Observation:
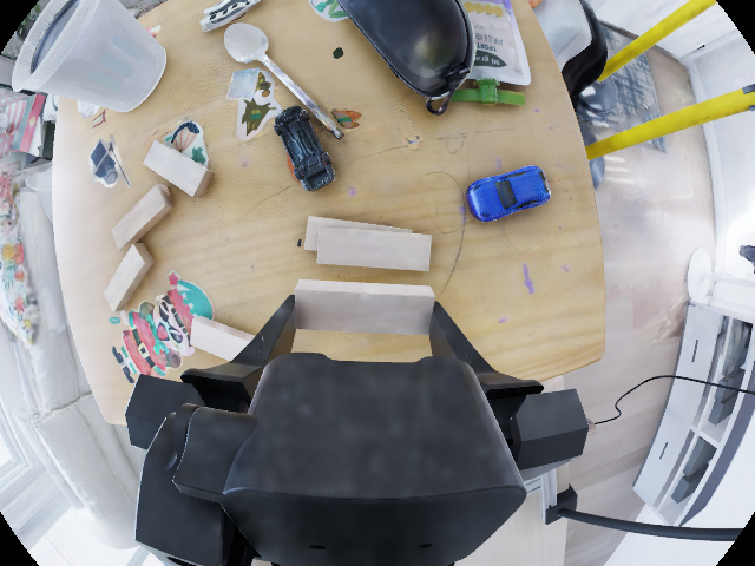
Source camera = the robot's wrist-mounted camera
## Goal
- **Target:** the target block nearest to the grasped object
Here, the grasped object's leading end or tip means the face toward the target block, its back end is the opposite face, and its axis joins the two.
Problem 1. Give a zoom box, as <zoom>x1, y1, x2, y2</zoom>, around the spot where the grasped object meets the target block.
<zoom>290, 190, 490, 390</zoom>
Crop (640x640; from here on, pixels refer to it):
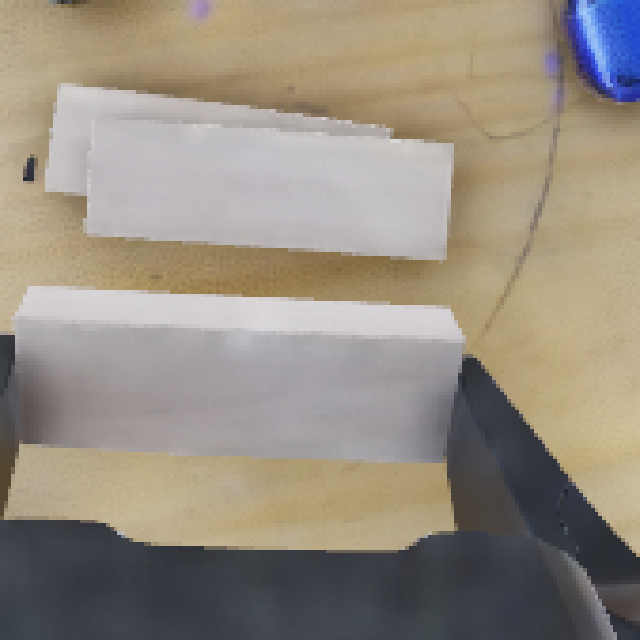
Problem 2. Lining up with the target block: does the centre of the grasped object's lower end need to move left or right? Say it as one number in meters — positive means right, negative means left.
0.0053
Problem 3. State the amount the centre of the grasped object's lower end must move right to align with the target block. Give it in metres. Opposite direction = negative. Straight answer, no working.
0.0053
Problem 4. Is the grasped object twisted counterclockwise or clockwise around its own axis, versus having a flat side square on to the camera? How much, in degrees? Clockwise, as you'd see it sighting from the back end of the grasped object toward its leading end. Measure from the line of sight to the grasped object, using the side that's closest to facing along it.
5° clockwise
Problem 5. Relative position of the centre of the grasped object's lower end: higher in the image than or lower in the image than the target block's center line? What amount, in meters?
0.0301 m lower
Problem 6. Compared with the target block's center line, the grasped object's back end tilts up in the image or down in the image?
down
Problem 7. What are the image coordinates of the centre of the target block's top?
(268, 188)
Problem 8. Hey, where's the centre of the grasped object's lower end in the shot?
(236, 358)
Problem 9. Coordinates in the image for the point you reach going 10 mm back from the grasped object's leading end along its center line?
(237, 384)
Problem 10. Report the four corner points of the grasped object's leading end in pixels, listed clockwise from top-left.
(29, 283), (448, 305), (429, 425), (33, 407)
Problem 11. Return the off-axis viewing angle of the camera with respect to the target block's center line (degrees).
2
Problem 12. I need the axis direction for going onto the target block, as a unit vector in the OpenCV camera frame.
[0.01, -0.14, 0.99]
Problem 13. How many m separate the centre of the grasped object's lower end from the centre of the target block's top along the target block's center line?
Unclear when looking along the axis: roughly 0.0180 to 0.0390 m. A side view would help.
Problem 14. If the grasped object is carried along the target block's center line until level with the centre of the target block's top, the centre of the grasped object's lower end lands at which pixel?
(243, 332)
